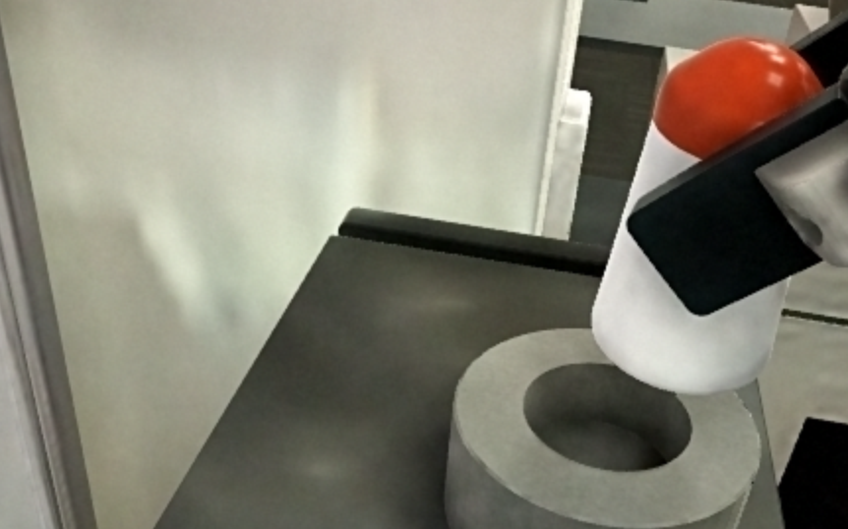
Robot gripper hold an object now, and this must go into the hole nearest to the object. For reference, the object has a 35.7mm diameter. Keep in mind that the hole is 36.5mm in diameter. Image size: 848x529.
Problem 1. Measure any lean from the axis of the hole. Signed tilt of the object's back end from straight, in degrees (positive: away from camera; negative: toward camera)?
-5.2°

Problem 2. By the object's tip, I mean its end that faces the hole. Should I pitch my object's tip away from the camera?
No.

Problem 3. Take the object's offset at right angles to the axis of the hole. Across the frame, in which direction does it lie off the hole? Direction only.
right
